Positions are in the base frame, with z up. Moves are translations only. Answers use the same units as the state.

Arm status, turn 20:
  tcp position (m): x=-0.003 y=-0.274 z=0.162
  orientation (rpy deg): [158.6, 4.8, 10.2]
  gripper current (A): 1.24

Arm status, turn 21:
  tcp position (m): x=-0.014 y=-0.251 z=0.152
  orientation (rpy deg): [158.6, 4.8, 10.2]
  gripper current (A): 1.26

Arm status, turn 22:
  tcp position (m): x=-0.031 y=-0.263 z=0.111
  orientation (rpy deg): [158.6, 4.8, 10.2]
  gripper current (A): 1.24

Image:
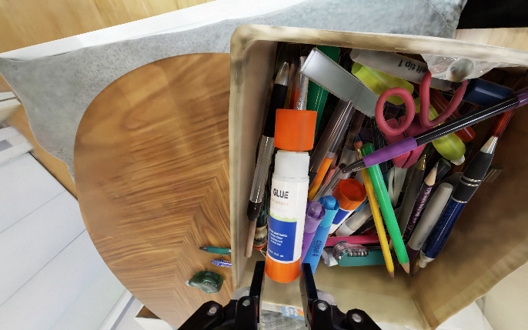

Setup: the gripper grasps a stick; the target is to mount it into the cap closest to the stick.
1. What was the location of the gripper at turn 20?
x=-0.003 y=-0.274 z=0.162
